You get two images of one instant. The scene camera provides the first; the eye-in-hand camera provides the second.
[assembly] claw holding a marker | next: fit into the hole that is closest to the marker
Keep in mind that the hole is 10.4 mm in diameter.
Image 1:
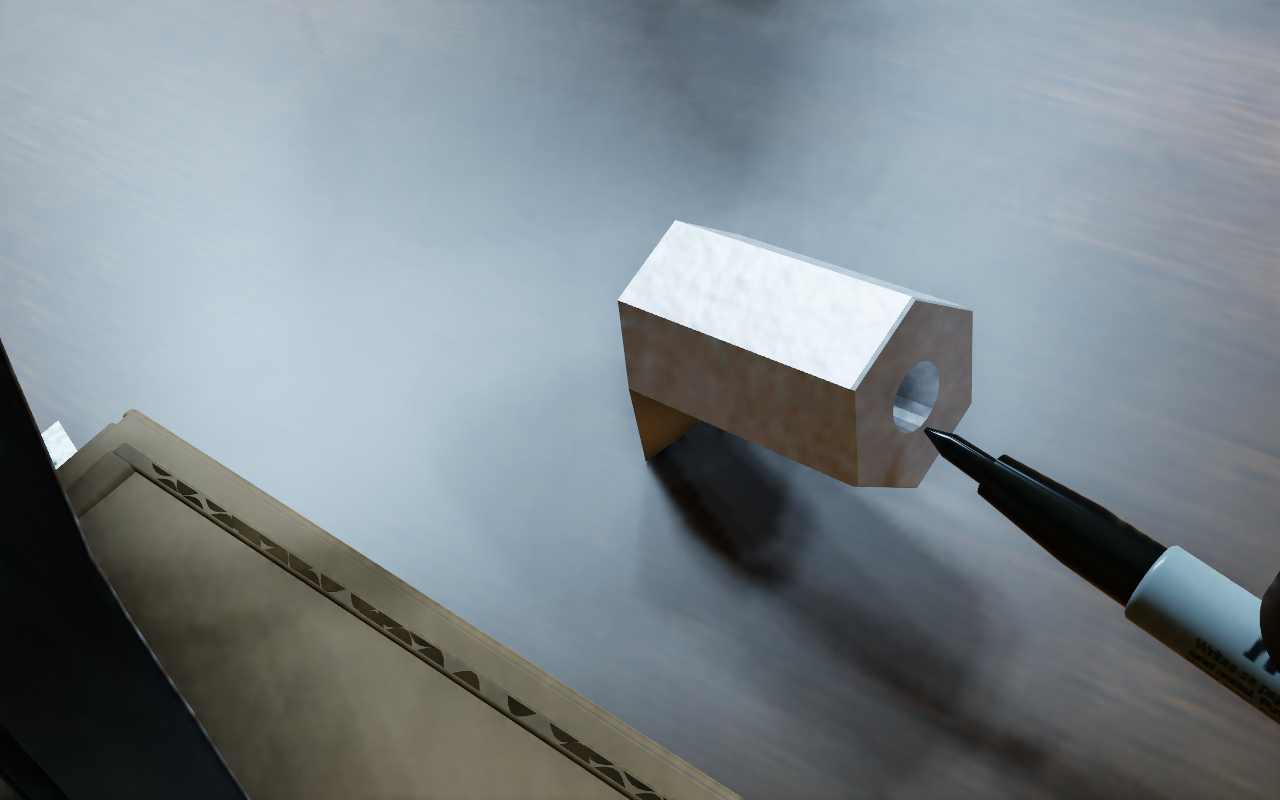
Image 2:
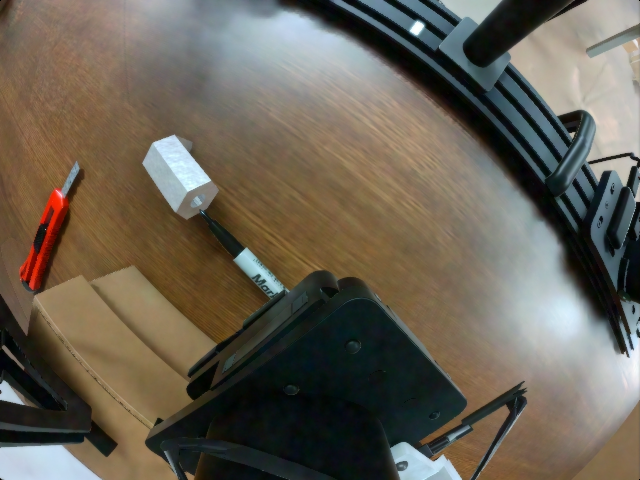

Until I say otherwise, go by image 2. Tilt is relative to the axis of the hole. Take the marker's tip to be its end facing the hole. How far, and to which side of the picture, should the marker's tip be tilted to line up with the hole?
3.3° to the right
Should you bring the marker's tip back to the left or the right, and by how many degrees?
The right, 3.3°
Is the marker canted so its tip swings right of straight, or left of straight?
Left
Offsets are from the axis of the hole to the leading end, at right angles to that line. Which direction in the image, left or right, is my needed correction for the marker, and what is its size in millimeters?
Right, 2 mm
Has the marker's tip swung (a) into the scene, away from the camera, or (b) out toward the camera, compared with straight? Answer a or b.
b
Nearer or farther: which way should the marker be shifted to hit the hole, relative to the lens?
Nearer
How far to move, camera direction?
3 mm toward the camera.
